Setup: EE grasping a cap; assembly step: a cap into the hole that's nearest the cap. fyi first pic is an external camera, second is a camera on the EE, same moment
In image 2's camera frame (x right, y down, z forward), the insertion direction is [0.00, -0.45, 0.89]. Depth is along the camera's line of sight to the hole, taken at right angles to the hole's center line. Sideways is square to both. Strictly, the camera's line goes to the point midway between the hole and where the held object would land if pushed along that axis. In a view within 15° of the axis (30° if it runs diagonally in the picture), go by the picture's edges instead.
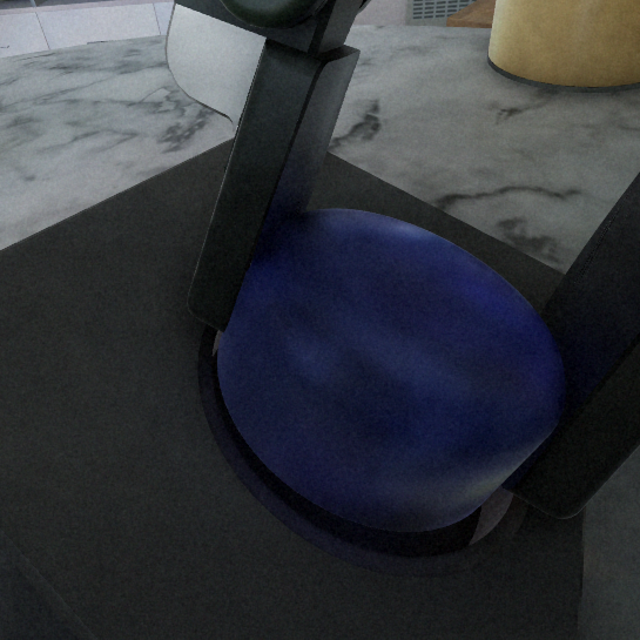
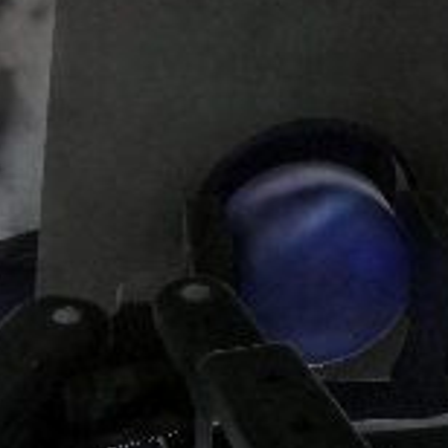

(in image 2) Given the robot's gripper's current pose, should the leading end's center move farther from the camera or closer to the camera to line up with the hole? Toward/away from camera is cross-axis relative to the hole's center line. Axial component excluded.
Closer

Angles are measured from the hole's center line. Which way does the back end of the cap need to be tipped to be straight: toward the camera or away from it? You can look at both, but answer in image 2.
The back end needs to be tipped away from the camera.

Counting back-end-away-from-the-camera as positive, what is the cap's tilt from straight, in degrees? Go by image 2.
-5 degrees
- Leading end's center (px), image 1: (356,380)
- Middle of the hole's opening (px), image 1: (364,378)
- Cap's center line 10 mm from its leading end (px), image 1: (384,326)
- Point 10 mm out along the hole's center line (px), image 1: (390,333)
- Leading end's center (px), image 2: (302,246)
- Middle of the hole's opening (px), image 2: (306,223)
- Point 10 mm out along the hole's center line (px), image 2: (316,250)
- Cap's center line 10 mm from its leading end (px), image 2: (311,271)
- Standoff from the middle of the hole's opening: 3 mm
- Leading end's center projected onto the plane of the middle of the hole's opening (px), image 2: (299,238)
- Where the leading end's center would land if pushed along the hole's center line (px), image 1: (349,393)
